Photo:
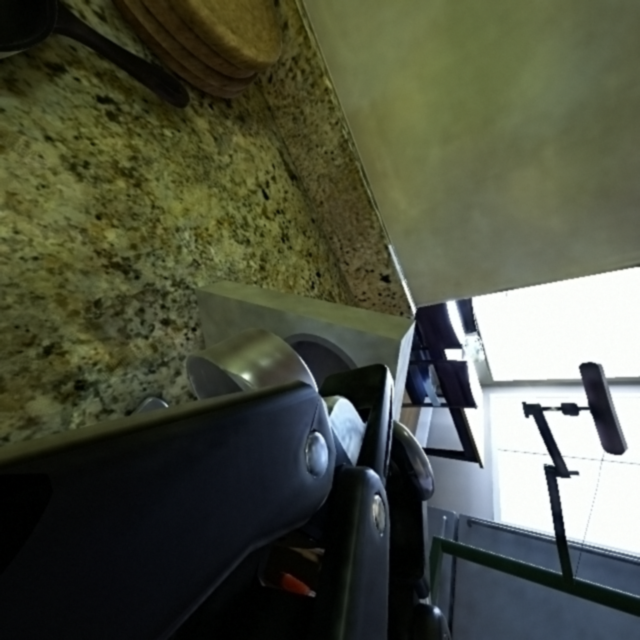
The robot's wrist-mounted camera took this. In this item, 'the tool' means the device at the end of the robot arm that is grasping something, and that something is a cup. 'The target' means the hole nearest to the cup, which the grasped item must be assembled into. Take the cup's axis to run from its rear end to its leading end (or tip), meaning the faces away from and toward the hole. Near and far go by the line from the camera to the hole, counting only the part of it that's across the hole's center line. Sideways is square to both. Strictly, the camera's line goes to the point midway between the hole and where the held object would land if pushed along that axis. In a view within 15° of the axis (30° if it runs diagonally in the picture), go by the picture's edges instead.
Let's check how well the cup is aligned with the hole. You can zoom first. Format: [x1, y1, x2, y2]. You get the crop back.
[160, 230, 420, 490]
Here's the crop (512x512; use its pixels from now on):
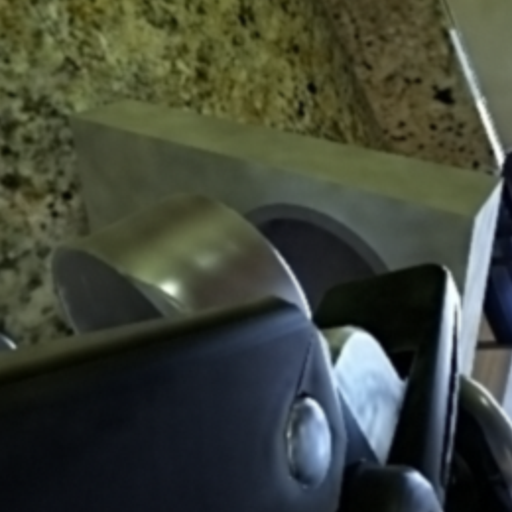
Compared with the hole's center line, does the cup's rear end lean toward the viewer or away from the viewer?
away
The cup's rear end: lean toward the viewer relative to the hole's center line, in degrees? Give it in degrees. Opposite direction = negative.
-10
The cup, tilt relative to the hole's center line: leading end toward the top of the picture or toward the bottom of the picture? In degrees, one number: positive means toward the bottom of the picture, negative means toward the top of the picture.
-1
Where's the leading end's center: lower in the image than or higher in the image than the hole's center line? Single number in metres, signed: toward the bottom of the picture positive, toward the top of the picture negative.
-0.022
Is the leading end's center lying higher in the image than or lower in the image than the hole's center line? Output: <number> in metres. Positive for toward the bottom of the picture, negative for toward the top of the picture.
-0.022
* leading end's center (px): (231, 285)
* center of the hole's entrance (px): (307, 306)
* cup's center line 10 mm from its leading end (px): (207, 305)
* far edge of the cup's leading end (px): (200, 318)
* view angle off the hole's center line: 48 degrees
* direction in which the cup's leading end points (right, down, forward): [0.59, -0.45, 0.67]
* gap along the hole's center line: 0.032 m
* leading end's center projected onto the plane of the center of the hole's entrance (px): (290, 239)
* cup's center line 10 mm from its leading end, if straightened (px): (208, 302)
